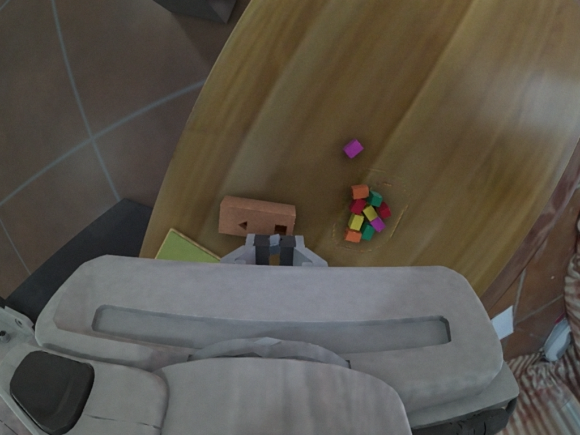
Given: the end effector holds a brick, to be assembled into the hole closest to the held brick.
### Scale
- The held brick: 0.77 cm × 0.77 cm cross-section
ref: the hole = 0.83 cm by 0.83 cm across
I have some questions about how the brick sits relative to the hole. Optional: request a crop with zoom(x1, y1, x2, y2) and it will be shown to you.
zoom(230, 170, 330, 270)
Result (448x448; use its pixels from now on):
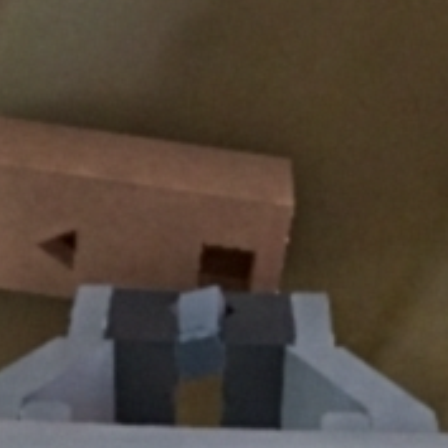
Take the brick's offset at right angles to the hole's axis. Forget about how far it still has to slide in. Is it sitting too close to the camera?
No
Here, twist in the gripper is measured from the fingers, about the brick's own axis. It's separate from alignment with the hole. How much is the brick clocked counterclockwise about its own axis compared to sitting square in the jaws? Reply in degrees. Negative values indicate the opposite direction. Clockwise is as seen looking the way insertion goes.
19
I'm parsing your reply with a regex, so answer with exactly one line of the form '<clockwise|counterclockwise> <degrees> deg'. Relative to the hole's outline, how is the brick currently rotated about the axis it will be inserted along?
counterclockwise 26 deg
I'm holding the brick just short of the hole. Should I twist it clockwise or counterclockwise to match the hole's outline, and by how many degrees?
Clockwise, 26 degrees.
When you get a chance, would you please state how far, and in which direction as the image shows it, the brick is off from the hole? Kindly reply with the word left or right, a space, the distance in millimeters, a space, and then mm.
left 3.4 mm
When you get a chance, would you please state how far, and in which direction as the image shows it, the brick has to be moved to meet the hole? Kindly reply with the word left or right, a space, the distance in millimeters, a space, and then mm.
right 3.4 mm
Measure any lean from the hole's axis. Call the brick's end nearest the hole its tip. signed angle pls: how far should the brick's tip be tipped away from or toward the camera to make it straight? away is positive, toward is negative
+8°
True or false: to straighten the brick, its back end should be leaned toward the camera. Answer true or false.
true
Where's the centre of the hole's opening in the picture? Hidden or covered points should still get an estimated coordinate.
(225, 272)
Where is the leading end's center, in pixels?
(201, 310)
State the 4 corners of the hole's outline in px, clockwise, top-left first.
(202, 243), (257, 251), (248, 300), (195, 292)
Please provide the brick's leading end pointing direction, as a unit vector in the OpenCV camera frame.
[-0.01, -0.53, 0.85]
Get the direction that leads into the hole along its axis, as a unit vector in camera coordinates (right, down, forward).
[-0.02, -0.40, 0.92]
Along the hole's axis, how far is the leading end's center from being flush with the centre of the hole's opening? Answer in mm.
7.1 mm
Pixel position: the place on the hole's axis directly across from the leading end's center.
(225, 293)
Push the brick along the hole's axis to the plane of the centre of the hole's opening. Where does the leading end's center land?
(203, 289)
